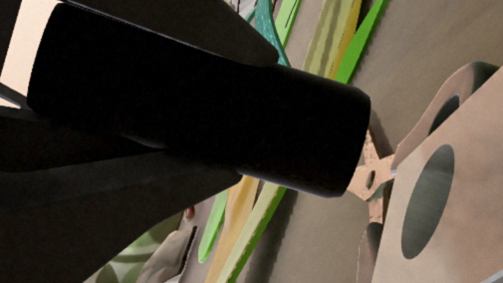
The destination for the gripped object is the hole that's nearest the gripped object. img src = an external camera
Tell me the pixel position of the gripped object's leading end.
(353, 146)

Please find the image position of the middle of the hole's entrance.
(427, 201)

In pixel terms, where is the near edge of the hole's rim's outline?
(444, 208)

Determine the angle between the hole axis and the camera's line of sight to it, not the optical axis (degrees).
73.1 degrees

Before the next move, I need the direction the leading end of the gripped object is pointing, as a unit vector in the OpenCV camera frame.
[0.95, 0.28, 0.11]

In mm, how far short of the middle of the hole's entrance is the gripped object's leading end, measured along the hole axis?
16.3 mm

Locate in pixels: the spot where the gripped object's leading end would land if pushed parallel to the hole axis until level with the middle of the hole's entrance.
(439, 178)

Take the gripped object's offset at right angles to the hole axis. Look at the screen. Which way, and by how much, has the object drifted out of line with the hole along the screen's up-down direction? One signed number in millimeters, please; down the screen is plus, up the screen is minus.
-4.5 mm

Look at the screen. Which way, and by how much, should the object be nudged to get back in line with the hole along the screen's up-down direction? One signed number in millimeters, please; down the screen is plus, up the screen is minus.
+4.5 mm

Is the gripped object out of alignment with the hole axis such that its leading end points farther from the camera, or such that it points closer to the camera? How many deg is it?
closer, 2.0 degrees

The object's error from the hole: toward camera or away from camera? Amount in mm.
Toward camera, 2.3 mm.

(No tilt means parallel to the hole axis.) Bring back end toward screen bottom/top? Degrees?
Toward screen top, 3.7°

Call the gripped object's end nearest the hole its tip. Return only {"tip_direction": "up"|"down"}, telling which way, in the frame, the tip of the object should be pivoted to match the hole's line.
{"tip_direction": "down"}
